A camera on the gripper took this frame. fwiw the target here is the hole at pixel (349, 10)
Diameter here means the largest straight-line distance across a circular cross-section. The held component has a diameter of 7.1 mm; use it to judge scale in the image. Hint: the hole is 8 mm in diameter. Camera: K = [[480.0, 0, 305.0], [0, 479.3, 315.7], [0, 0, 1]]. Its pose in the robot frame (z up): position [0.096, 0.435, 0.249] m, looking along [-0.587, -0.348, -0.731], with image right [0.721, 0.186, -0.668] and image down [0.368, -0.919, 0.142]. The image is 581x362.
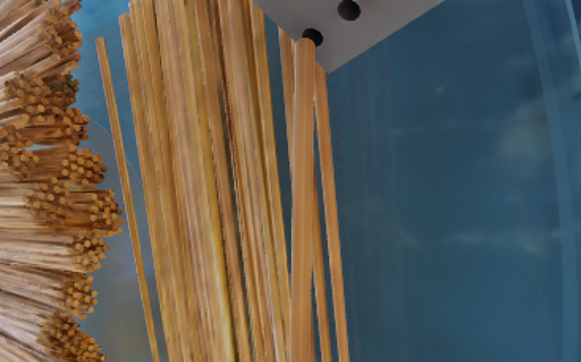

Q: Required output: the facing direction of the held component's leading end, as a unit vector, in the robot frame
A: [-0.43, 0.86, -0.25]

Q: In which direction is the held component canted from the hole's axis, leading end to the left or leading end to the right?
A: left

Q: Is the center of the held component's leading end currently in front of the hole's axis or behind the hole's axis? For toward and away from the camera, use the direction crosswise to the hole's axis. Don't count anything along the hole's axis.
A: behind

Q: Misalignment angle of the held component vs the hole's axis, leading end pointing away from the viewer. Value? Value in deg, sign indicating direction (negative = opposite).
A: -6

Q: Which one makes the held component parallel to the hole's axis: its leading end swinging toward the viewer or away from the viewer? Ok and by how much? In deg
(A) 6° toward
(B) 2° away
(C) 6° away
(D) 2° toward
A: C

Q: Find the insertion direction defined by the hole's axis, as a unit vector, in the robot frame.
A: [-0.34, 0.80, -0.49]

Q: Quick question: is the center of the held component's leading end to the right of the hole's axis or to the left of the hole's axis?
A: left

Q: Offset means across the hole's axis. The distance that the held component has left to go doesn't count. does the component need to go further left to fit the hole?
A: no

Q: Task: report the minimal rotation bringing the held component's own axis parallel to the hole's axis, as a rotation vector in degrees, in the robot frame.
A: [-13, -7, -3]

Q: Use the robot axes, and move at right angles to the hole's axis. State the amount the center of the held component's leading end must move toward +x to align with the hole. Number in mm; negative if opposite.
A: 15

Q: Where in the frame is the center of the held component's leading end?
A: (305, 44)

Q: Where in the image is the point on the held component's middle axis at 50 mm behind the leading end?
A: (302, 176)

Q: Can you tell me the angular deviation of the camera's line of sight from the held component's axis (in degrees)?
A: 52°

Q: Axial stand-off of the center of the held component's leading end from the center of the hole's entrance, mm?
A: 9 mm

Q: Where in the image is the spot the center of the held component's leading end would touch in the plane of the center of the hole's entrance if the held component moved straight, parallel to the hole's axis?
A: (310, 25)

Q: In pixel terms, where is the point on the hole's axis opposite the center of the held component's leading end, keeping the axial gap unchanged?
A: (343, 30)
